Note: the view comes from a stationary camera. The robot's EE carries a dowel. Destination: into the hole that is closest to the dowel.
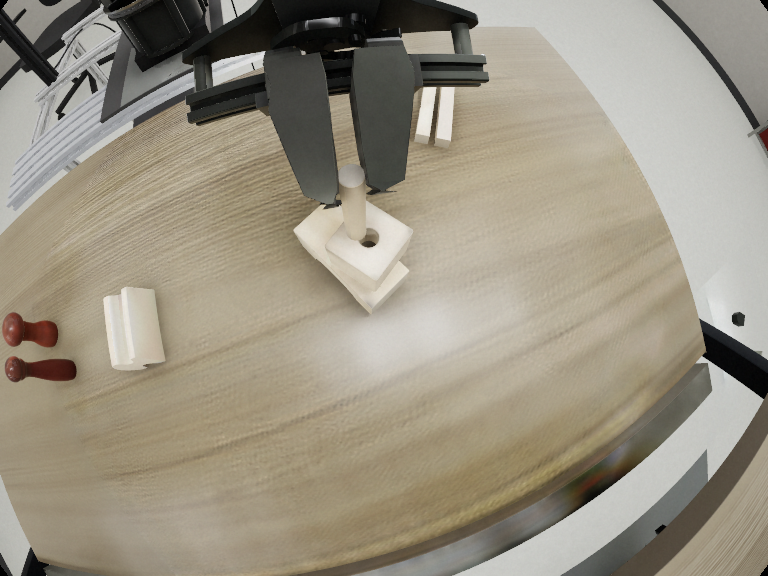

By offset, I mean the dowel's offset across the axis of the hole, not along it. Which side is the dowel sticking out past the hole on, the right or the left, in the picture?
left
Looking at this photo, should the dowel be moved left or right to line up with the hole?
It should be moved right.
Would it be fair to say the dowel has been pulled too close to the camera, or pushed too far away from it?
pushed
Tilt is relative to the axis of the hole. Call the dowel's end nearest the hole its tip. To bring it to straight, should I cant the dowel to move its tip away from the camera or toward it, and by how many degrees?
Tip away from the camera, 2.2°
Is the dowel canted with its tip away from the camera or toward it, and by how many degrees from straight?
Tip toward the camera, 2.2°
